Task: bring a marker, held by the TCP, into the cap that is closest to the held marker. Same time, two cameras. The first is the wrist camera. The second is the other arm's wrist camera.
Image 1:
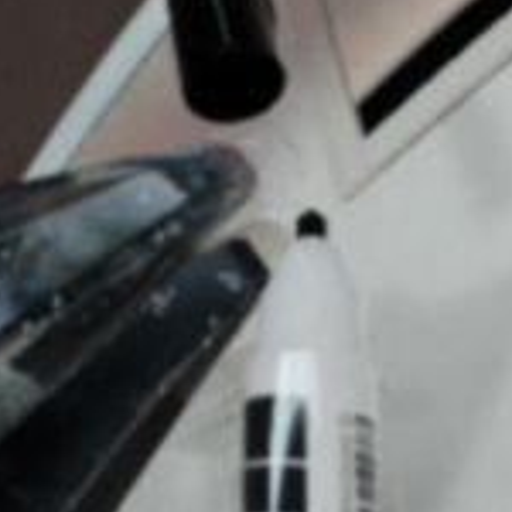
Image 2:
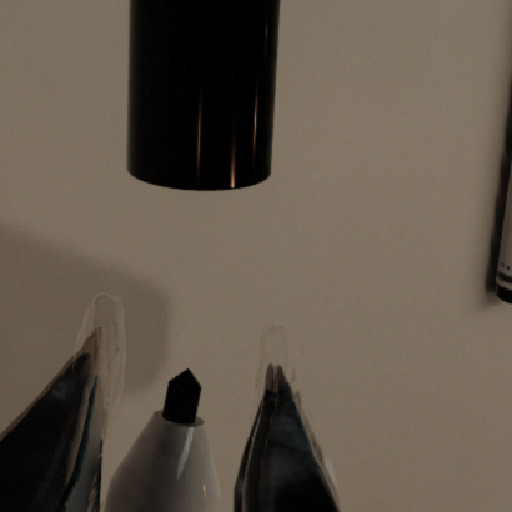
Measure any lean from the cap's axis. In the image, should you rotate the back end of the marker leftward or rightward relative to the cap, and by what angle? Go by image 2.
Rightward, 8.8°
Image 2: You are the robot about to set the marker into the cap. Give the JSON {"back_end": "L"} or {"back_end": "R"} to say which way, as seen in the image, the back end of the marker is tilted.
{"back_end": "L"}
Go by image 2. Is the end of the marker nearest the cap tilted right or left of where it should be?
right
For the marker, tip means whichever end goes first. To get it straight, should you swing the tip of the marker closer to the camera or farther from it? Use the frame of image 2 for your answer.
closer
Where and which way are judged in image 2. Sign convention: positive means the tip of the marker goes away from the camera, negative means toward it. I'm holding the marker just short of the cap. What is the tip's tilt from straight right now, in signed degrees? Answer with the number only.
12.5
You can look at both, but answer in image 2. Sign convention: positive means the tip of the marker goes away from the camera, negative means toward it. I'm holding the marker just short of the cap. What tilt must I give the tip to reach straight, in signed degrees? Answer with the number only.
-12.5
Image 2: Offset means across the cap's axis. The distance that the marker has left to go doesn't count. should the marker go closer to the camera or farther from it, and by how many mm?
closer to the camera, 6.1 mm
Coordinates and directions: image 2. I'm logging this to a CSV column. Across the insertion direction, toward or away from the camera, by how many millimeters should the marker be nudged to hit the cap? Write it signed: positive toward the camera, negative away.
6.1
